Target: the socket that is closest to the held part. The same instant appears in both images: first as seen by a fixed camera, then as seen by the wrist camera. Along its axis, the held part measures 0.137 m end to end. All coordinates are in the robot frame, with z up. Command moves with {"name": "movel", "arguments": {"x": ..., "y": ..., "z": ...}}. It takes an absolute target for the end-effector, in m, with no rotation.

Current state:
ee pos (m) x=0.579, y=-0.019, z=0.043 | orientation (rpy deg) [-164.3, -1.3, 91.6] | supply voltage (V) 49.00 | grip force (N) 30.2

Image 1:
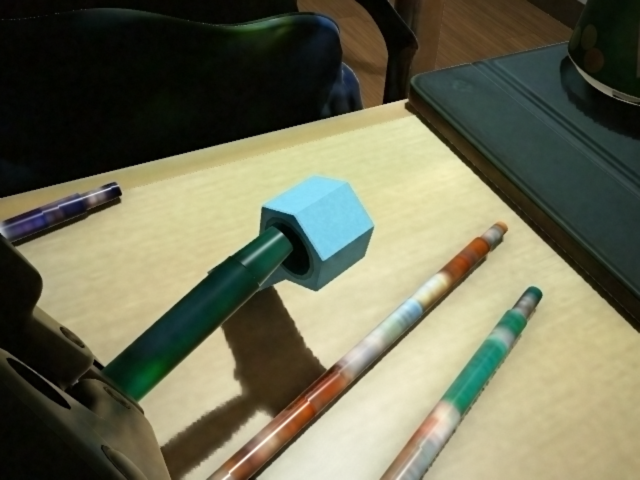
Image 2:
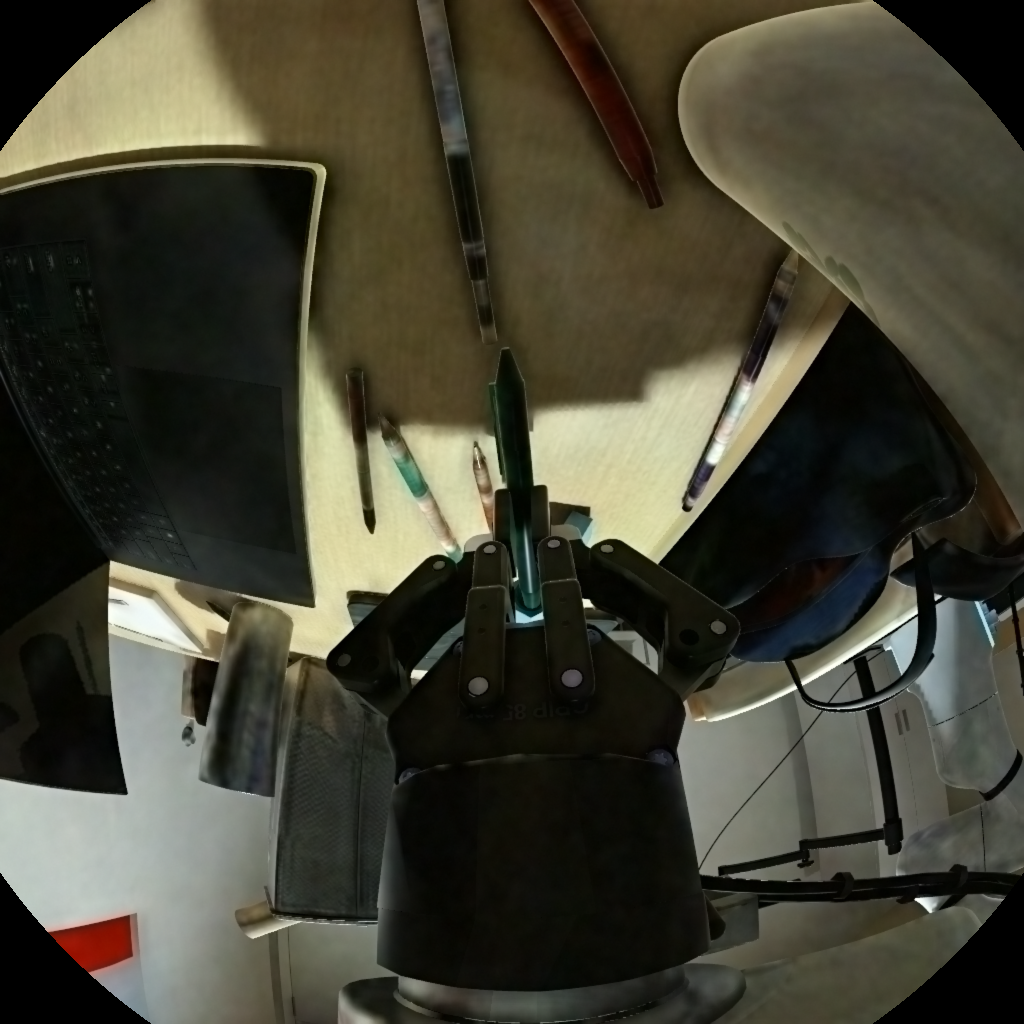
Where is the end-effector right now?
x=0.579, y=-0.019, z=0.043

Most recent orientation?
[-164.3, -1.3, 91.6]
